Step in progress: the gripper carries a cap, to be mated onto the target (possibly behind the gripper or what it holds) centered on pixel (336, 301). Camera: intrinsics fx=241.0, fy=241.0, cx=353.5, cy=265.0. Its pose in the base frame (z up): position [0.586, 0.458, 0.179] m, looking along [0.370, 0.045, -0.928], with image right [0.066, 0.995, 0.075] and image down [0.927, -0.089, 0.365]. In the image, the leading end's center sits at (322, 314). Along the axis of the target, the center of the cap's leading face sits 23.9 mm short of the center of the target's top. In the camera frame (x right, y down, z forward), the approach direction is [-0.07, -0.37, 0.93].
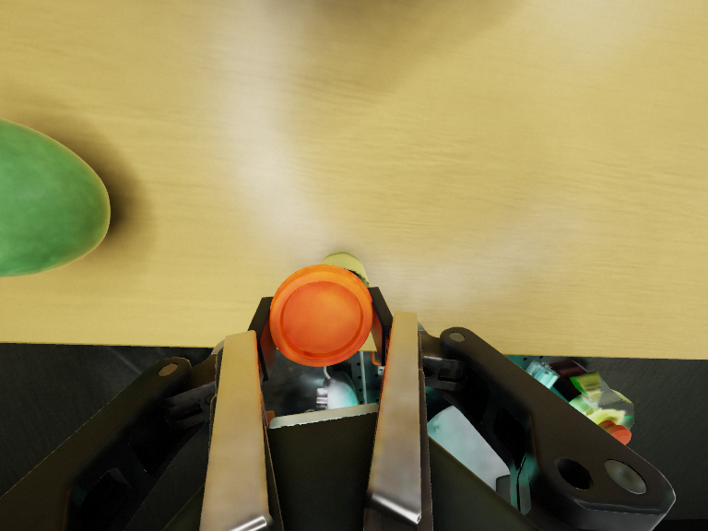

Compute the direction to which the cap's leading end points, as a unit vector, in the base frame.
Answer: [0.10, -0.03, -0.99]

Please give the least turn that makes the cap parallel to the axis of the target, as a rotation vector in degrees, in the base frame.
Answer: [2, 6, 0]

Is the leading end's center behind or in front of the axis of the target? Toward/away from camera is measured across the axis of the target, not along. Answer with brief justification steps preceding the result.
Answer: Leading end at (322, 314), target at (336, 301)
Gap along the axis ≈ 23.9 mm
Pushed straight on, it lands at (323, 292)
Its miss has a component of 9.0 px toward the viewer
Scale that way ≈ 1.46 px/mm
Offset = 9.0 / 1.46 = 6.2 mm
Answer: In front

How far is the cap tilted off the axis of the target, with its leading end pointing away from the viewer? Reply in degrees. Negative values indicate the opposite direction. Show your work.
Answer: Leading end at (322, 314)
10 mm back along its center line: (321, 324)
If it were straight, that would be at (320, 326)
The difference has a component of 2.0 px toward the viewer
At about 1.8 px/mm, that's 2.0 / 1.8 = 1.1 mm
Its rear end leans asin(1.1 / 10) = 6° that way, so its leading end points away from the viewer
Answer: 6

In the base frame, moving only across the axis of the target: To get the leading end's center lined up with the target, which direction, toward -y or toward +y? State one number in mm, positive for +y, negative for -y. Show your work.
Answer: Move to the right ≈ 7.8 mm, along [0.13, 0.99, 0.00]
Move away from the viewer ≈ 6.1 mm, along [0.99, -0.13, 0.00]
y: 7.8 × 0.99 + 6.1 × -0.13 = 6.9 mm
Answer: 6.9

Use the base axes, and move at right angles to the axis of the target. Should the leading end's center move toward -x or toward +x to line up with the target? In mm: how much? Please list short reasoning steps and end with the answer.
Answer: Move to the right ≈ 7.8 mm, along [0.13, 0.99, 0.00]
Move away from the viewer ≈ 6.1 mm, along [0.99, -0.13, 0.00]
x: 7.8 × 0.13 + 6.1 × 0.99 = 7.1 mm
Answer: 7.1 mm +x

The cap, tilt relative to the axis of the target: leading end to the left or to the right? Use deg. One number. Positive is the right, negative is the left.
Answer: -1

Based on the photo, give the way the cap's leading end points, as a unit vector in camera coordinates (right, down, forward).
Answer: [-0.10, -0.26, 0.96]

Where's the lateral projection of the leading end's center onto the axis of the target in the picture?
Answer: (336, 324)
